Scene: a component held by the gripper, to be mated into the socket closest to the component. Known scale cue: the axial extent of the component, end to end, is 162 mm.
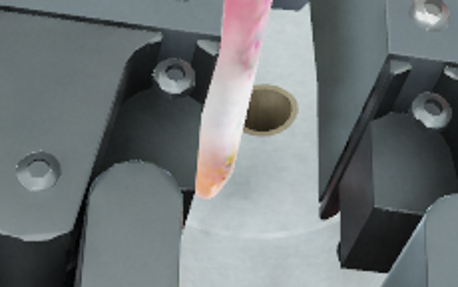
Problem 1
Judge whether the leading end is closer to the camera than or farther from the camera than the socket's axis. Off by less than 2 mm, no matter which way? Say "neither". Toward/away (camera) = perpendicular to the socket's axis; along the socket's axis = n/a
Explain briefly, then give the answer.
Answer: Leading end at (204, 189), socket at (263, 109)
Gap along the axis ≈ 4.8 mm
Pushed straight in, it lands at (206, 208)
Its miss has a component of 94.3 px closer to the camera
Scale that way ≈ 4.7 px/mm
Offset = 94.3 / 4.7 = 20.1 mm
Answer: Closer
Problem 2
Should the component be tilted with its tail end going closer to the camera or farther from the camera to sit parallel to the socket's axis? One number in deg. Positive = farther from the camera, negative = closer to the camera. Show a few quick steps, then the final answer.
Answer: If it were straight, the component would be seen about 38° from end-on
It's seen about 45° from end-on
Its tail end leans 45 - 38 = 7° farther from the camera, so its leading end points closer to the camera
Answer: -7
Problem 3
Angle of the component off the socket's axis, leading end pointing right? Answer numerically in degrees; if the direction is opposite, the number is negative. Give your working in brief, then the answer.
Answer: Leading end at (204, 189)
30 mm back along its center line: (236, 39)
If it were straight, that would be at (193, 54)
The difference has a component of 43.4 px right
At about 6.99 px/mm, that's 43.4 / 6.99 = 6.2 mm
Its tail end leans asin(6.2 / 30) = 12° that way, so its leading end points left
Answer: -12
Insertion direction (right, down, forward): [0.00, 0.80, 0.60]
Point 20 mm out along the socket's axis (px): (260, 26)
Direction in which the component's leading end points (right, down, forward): [-0.19, 0.85, 0.49]
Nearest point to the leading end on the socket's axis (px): (262, 90)
